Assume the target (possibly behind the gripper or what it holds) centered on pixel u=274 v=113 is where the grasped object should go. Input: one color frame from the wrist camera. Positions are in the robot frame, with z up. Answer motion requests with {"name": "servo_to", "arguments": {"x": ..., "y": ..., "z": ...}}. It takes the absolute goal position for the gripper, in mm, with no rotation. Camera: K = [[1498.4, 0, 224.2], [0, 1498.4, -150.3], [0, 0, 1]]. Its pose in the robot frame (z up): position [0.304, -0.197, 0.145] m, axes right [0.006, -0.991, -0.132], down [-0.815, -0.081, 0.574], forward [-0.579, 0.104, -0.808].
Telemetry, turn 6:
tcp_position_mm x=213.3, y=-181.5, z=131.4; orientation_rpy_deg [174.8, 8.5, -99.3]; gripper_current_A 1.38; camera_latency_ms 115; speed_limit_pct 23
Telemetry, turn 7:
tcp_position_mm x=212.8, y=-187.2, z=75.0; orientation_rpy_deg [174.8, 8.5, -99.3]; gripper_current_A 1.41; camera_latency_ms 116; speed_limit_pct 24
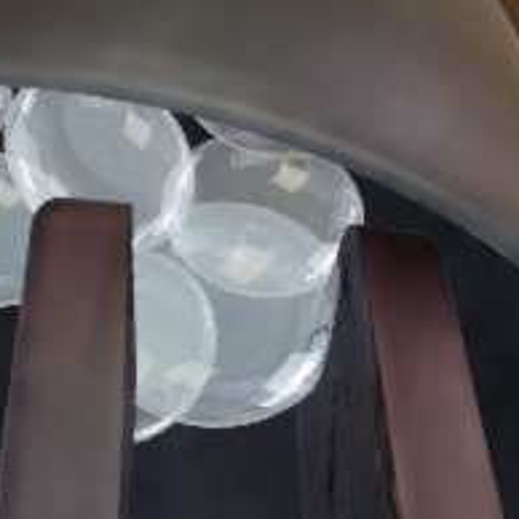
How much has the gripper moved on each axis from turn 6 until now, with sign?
x=-0.5, y=-5.7, z=-56.4
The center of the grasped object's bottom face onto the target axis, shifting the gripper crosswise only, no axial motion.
{"name": "servo_to", "arguments": {"x": 213.4, "y": -189.7, "z": 75.0}}
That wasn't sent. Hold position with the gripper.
{"name": "servo_to", "arguments": {"x": 212.8, "y": -187.2, "z": 75.0}}
